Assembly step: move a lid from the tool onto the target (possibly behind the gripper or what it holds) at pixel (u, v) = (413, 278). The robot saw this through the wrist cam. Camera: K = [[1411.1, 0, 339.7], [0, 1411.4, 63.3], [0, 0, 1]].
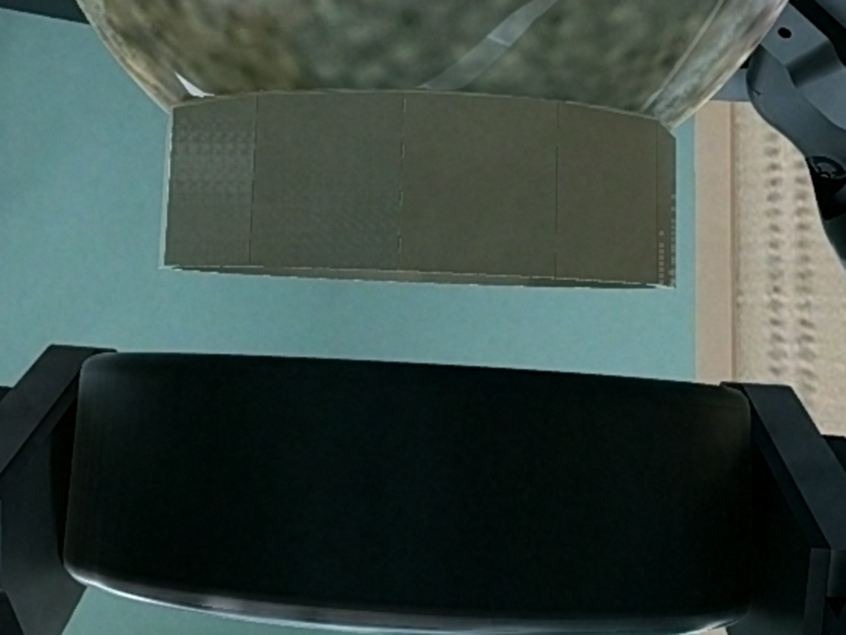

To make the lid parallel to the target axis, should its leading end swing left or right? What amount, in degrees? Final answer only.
0 degrees

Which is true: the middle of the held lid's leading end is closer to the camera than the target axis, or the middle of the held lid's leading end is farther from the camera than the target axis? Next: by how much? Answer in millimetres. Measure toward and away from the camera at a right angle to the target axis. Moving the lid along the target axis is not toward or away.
Unclear from this view: probably between 24 mm closer and 6 mm farther. I'd look again from closer, or from another side.

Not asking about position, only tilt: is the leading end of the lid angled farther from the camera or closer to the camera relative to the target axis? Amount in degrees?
4 degrees farther

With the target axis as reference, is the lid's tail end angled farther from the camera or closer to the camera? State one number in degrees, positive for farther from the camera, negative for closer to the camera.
-4
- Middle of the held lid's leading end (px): x=411, y=372
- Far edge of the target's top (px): x=412, y=284
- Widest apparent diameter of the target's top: 517 px
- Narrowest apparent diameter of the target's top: 14 px
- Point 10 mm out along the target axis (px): x=410, y=368
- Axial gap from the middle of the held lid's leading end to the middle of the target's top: 10 mm
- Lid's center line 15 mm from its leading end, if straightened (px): x=406, y=527
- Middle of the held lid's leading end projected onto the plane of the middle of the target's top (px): x=414, y=274
